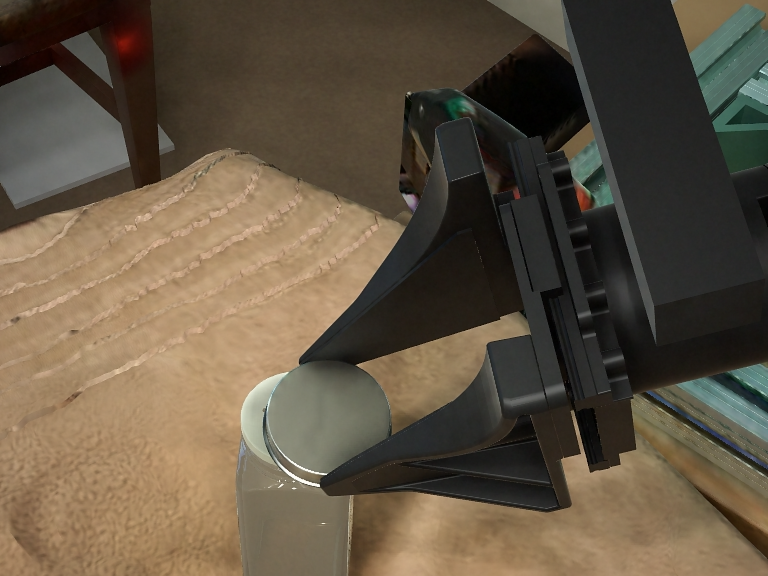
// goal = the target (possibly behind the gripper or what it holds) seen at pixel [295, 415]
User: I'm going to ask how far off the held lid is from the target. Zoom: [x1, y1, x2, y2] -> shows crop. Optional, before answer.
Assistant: [120, 266, 430, 576]
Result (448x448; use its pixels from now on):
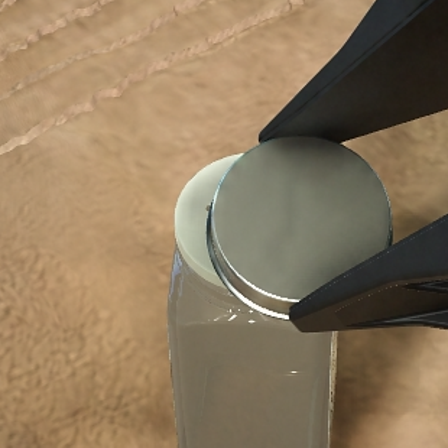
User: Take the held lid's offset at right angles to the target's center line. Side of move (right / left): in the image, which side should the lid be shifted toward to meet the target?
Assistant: Left
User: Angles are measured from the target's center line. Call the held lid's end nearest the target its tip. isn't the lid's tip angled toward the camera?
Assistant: no
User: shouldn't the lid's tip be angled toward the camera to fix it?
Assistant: yes
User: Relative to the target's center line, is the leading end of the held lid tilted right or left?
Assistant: left
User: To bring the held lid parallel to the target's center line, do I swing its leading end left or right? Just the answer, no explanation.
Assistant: right
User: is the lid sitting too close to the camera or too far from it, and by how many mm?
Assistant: too close to the camera, 12 mm
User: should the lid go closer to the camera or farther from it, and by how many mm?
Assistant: farther from the camera, 12 mm
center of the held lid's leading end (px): [299, 233]
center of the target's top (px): [254, 215]
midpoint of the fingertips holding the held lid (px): [279, 236]
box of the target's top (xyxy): [174, 151, 334, 283]
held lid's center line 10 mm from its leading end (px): [302, 217]
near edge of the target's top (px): [254, 283]
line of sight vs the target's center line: 34.9°
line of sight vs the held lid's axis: 21.5°
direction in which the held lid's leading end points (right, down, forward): [-0.09, 0.45, 0.89]
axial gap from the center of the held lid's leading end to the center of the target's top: 9 mm
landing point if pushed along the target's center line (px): [299, 254]
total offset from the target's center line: 16 mm
